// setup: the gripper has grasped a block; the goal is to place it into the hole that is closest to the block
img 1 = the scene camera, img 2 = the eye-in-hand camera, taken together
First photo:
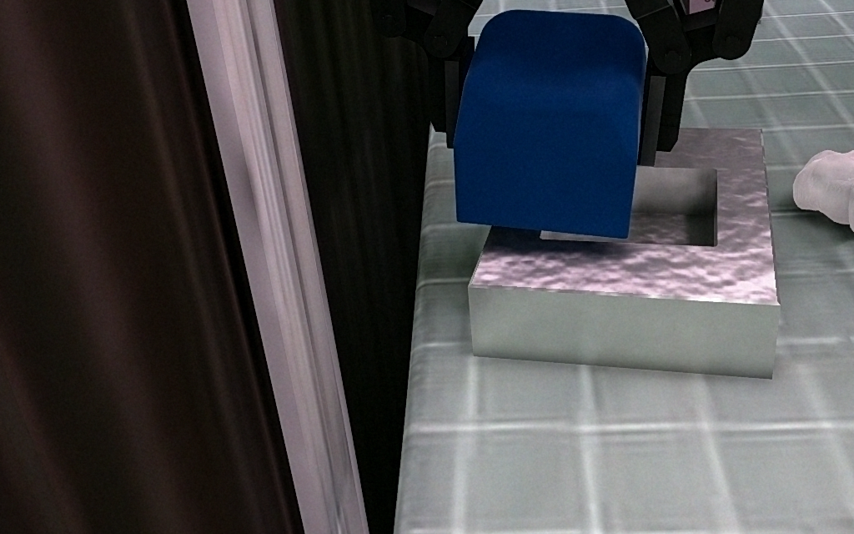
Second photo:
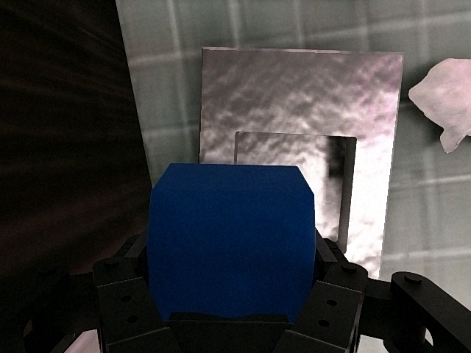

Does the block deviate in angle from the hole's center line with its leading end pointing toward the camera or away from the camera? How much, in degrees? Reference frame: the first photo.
Away, 12°

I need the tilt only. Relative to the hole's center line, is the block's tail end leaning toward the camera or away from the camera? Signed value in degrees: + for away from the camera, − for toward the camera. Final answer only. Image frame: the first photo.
-12
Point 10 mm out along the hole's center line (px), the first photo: (632, 180)
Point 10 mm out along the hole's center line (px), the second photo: (292, 196)
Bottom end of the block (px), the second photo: (232, 222)
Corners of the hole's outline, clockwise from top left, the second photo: (235, 131), (357, 136), (346, 254), (229, 245)
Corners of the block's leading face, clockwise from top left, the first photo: (484, 124), (638, 136), (628, 239), (455, 221)
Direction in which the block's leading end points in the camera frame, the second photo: [0.01, -0.32, 0.95]
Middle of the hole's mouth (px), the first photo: (632, 202)
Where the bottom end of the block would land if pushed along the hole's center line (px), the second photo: (235, 215)
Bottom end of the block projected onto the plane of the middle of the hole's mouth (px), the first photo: (552, 216)
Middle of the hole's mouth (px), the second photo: (291, 193)

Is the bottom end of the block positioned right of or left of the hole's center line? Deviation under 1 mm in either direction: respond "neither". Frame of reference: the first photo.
Left

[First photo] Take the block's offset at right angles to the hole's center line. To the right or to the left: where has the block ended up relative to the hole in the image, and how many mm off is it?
To the left, 31.9 mm

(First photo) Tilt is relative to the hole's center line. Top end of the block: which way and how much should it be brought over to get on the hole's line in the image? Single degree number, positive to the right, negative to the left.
-4°

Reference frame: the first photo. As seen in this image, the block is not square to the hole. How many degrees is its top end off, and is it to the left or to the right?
4 degrees, to the right
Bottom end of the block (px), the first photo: (551, 177)

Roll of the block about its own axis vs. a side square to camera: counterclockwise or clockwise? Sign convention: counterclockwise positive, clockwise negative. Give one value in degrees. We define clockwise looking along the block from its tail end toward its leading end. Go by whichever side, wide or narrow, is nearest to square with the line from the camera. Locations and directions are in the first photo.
-5
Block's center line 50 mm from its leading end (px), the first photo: (555, 66)
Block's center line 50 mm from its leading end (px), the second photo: (230, 283)

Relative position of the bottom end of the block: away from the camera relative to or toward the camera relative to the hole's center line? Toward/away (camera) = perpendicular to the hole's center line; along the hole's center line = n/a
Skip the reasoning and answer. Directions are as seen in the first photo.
Toward

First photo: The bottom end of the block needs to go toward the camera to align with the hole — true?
No
